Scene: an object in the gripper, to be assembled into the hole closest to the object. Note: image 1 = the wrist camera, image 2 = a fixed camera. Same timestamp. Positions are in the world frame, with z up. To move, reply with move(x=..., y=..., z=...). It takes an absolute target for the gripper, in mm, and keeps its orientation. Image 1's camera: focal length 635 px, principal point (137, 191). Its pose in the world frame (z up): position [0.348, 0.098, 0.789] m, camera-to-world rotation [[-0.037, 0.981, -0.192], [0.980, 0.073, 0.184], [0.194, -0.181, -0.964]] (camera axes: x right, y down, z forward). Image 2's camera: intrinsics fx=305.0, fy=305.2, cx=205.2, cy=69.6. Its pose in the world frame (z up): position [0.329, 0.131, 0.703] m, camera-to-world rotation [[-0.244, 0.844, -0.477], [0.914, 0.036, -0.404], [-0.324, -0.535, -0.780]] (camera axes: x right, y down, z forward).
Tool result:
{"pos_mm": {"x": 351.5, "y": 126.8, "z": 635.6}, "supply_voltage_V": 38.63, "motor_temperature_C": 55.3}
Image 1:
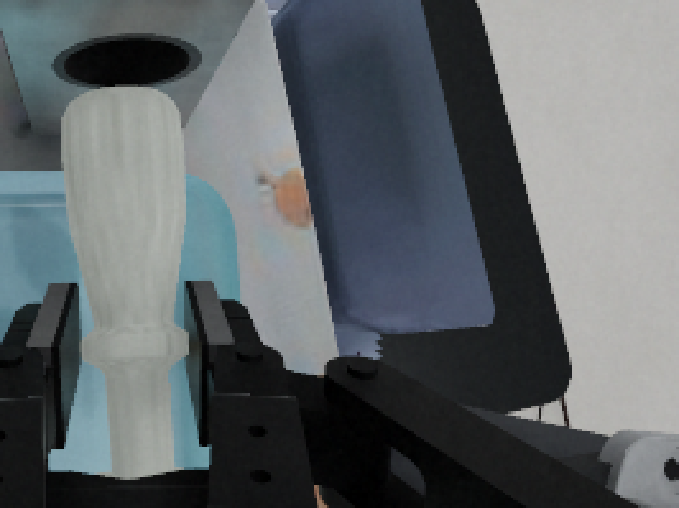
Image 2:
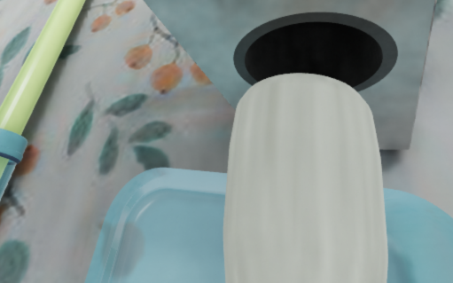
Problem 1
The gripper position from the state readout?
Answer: {"x": 351.5, "y": 126.8, "z": 635.6}
